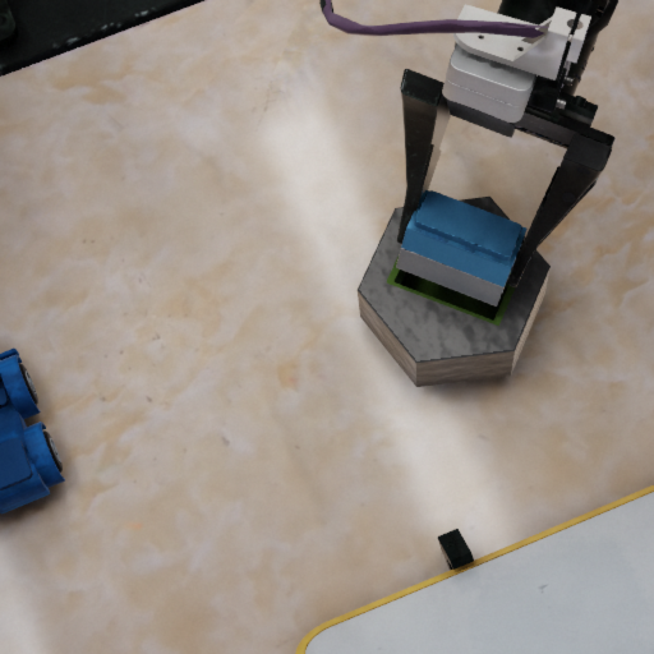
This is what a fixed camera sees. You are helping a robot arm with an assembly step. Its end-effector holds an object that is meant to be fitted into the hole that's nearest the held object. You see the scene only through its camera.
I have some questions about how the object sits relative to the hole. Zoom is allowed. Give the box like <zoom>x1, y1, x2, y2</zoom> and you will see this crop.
<zoom>330, 180, 570, 420</zoom>
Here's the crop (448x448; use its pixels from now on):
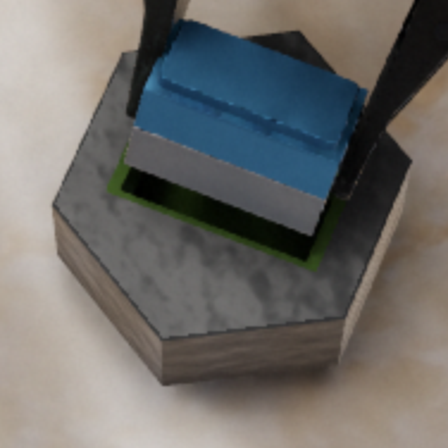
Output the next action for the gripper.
Swing the object's back end 10° left and 16° closer to the camera, pivoting on its lower end. Turn it 2° clockwise, as seen from its back end. Move the object 1.6 mm closer to the camera. Then slide it straight in.
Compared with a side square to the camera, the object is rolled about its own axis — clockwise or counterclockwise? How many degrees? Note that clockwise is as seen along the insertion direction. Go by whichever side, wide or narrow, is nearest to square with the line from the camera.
Clockwise, 4°
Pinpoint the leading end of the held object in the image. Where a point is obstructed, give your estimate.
[232, 164]
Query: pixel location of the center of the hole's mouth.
[231, 182]
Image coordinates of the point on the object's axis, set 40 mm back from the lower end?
[258, 85]
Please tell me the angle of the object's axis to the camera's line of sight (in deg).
39°
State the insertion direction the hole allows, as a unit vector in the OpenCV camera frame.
[0.06, 0.34, 0.94]
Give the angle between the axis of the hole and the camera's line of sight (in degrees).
22°
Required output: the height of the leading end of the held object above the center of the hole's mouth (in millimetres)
11.6 mm
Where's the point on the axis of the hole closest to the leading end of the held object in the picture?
[232, 168]
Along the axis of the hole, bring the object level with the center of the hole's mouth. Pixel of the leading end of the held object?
[232, 177]
